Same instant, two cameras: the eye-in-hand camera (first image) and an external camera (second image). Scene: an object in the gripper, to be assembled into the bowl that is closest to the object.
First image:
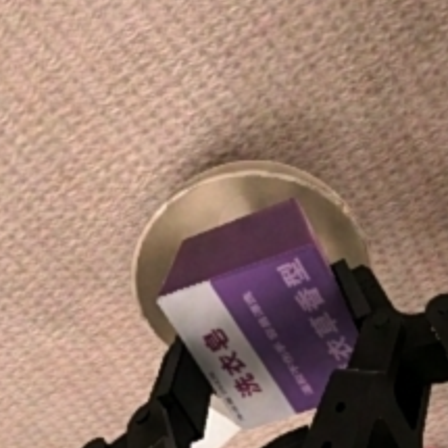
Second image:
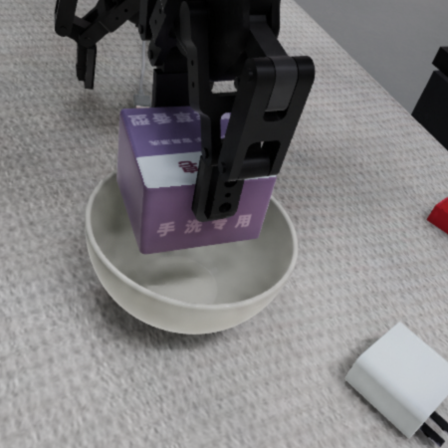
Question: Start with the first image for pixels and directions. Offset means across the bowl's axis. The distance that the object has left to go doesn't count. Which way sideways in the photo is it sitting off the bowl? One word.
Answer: right

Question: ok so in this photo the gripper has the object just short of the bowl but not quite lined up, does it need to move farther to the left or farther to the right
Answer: farther to the left

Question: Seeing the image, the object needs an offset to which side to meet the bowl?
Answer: The left

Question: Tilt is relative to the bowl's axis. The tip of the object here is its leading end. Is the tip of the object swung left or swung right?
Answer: It's swung right.

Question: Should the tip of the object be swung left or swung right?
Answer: It should be swung left.

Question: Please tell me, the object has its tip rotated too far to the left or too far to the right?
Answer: Too far to the right.

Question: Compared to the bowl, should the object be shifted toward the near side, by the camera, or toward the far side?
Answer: Toward the far side, 7 mm.

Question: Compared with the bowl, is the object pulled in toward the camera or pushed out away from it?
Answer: Pulled in

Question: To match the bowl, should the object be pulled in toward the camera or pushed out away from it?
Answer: Pushed out
